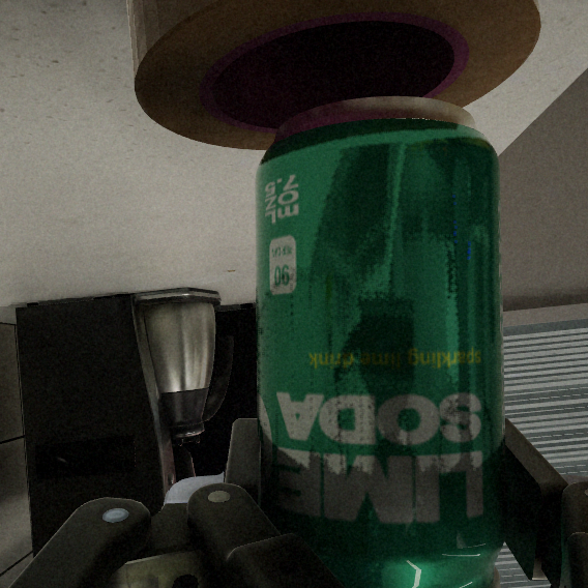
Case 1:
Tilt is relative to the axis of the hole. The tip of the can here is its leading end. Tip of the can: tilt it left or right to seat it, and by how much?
Left by 5°

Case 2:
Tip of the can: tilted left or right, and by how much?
Right by 5°

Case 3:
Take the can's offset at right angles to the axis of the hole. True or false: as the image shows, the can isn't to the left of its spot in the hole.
True
